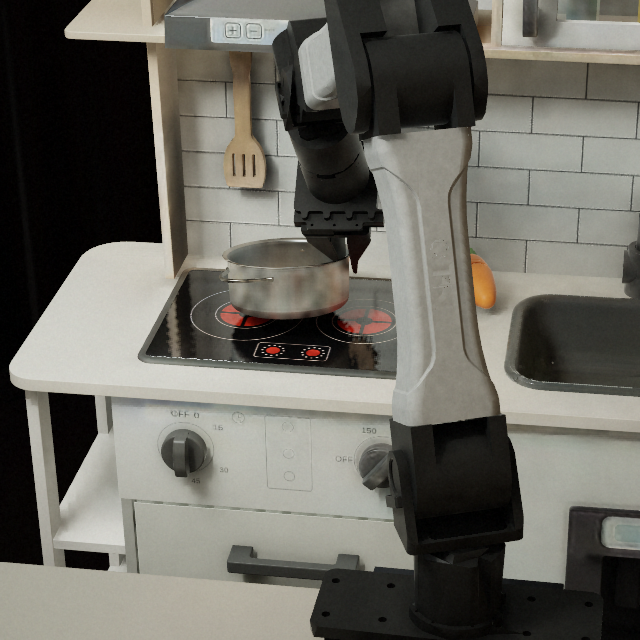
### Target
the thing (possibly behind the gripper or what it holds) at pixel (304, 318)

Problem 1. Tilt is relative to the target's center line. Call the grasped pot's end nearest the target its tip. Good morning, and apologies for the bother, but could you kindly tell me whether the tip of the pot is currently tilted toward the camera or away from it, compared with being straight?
Toward

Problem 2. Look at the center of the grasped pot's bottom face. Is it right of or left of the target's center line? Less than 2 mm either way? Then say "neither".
Left

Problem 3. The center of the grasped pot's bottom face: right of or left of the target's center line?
Left
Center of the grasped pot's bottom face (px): [289, 306]
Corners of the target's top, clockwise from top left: [189, 269], [454, 284], [433, 374], [143, 355]
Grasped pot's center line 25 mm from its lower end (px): [288, 280]
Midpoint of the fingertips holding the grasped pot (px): [349, 267]
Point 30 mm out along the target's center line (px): [303, 290]
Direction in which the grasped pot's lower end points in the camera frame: [0.03, 0.96, 0.27]
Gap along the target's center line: 13.5 mm
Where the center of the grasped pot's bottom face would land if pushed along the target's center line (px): [290, 319]
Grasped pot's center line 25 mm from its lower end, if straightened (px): [289, 282]
